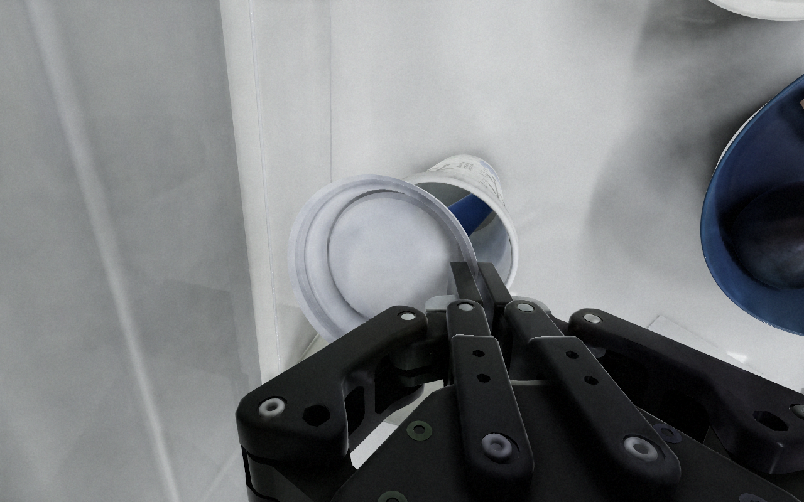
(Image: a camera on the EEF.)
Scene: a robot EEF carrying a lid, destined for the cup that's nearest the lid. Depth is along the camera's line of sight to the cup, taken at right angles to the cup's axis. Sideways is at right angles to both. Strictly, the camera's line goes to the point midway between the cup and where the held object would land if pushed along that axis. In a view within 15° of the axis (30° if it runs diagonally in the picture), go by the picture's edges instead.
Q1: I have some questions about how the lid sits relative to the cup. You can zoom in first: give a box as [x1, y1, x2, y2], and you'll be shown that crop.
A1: [230, 50, 550, 370]
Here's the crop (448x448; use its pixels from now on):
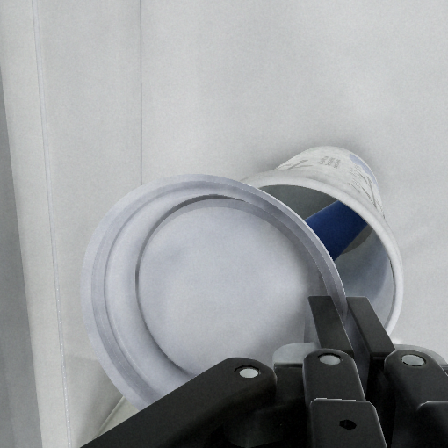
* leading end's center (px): (227, 299)
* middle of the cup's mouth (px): (287, 285)
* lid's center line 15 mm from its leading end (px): (210, 314)
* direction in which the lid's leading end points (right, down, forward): [0.34, -0.30, 0.89]
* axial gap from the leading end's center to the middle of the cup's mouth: 36.7 mm
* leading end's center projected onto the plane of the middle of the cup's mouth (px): (253, 258)
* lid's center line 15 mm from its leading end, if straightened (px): (214, 320)
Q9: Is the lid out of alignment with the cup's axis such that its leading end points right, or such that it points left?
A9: right
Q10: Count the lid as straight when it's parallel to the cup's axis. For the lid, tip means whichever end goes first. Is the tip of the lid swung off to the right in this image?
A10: Yes.
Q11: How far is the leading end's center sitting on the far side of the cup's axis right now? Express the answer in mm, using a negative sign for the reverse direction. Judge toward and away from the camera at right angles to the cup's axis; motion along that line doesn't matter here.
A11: -3.7
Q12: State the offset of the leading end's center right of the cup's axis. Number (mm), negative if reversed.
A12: -17.4
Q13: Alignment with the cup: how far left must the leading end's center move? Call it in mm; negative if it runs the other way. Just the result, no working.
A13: -17.4
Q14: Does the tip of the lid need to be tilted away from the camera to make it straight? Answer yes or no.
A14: no
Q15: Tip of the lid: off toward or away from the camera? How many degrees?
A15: Away, 4°
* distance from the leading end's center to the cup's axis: 17.8 mm
